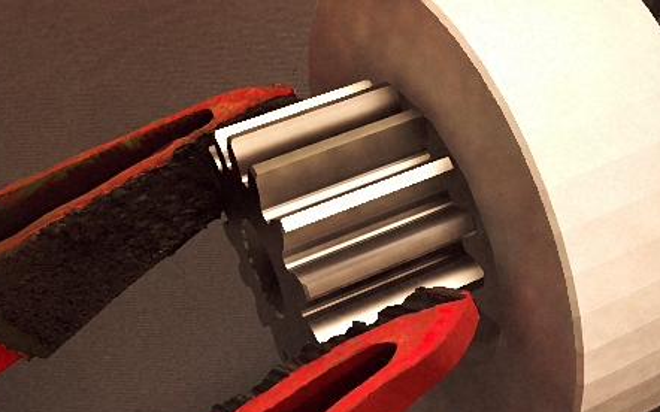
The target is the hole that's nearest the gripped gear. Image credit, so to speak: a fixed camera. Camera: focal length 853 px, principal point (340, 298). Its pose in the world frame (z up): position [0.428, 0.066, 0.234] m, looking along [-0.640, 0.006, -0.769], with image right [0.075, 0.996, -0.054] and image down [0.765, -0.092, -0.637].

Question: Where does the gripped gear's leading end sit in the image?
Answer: (411, 211)
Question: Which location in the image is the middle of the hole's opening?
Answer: (417, 229)
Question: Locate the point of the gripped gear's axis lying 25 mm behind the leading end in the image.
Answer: (264, 268)
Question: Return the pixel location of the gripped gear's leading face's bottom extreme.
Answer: (459, 336)
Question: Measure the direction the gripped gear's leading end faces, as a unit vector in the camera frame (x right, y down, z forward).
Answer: [0.89, -0.37, 0.26]
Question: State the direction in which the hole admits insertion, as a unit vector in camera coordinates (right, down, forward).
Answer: [0.89, -0.38, 0.25]
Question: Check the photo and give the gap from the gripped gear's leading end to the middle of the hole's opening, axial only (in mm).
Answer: 0.8 mm
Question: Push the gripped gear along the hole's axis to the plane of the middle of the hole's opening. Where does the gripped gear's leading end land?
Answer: (415, 209)
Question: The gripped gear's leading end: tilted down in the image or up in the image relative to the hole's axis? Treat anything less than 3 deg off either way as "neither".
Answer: neither
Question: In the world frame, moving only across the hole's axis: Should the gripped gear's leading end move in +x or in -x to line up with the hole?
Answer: +x
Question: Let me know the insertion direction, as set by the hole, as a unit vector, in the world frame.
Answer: [-0.38, 0.92, 0.00]
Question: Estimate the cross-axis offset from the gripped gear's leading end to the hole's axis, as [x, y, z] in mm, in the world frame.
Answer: [0.8, 0.3, -3.8]
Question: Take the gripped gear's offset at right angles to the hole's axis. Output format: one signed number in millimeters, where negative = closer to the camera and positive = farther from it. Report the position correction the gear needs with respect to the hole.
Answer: 2.3
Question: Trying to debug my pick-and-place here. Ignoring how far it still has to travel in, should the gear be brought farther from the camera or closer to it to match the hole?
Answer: Farther
